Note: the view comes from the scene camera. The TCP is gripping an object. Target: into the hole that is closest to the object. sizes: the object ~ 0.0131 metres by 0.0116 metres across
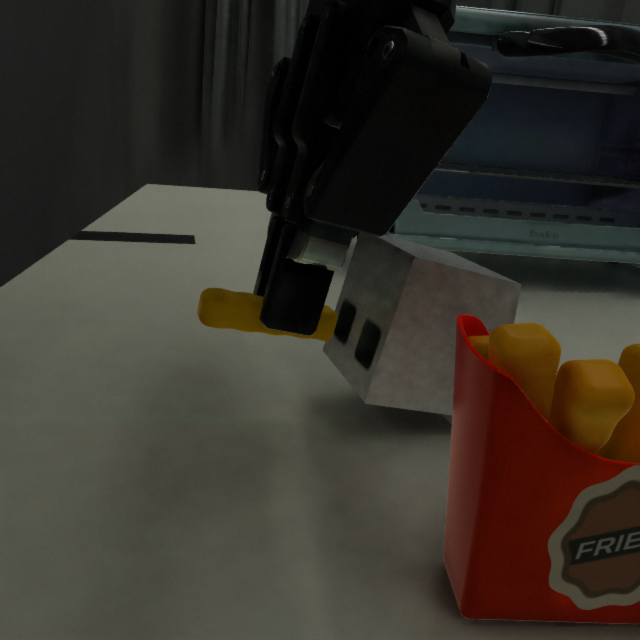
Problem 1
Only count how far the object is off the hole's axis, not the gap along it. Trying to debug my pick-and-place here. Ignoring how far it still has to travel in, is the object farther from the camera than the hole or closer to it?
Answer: Closer
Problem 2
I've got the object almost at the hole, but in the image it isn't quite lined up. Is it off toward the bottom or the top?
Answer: bottom
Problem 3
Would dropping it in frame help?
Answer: No
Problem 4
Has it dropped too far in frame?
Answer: Yes
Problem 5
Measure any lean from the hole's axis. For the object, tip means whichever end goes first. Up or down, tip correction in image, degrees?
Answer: Down 3°
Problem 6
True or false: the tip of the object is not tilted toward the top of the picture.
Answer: False
